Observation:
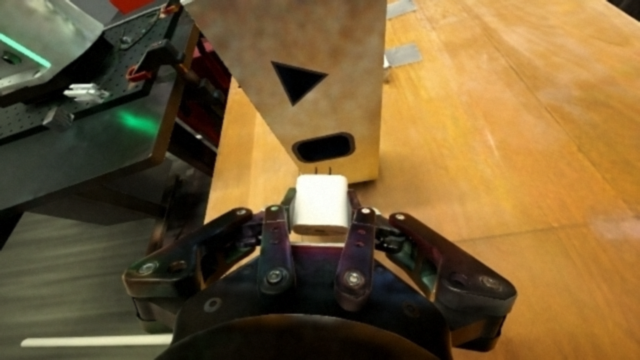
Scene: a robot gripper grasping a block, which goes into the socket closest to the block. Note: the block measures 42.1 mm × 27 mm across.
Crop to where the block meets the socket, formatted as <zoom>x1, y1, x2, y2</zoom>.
<zoom>250, 120, 390, 260</zoom>
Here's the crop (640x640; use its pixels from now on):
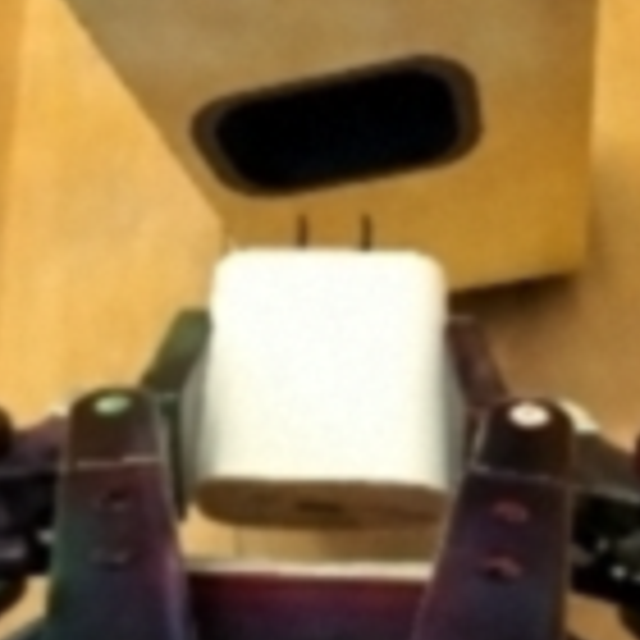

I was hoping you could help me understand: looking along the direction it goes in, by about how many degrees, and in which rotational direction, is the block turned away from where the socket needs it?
10° clockwise

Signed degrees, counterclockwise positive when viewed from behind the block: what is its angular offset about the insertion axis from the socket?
-10

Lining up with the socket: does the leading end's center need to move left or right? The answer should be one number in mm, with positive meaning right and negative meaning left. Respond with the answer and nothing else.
+2.3

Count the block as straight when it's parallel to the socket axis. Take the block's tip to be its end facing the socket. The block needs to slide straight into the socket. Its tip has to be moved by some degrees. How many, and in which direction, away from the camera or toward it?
6 degrees, toward the camera.

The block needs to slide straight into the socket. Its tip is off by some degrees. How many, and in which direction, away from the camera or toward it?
6 degrees, away from the camera.

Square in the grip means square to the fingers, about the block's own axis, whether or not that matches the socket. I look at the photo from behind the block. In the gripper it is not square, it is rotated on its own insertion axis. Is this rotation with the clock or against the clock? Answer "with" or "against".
against

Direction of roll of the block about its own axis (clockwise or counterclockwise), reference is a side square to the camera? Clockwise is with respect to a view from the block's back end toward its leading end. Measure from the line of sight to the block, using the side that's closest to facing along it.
counterclockwise

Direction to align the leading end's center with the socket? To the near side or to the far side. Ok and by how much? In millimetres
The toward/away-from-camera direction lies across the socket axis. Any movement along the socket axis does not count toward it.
near side, 6.1 mm

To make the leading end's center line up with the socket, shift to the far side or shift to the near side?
near side

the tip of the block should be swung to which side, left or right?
left

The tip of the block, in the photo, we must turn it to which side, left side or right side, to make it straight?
left

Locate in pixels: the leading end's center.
x=334, y=220

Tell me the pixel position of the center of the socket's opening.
x=338, y=134

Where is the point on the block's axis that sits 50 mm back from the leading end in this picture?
x=321, y=463

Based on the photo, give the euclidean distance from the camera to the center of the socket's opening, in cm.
18.0 cm

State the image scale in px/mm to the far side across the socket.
2.9

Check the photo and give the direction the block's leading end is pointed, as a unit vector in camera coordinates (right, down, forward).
[0.05, -0.85, 0.53]

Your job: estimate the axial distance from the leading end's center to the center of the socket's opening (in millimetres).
15.9 mm

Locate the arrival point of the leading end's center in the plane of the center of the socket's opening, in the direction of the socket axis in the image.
x=328, y=153

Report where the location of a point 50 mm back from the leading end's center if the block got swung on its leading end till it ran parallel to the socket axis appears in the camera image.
x=356, y=471
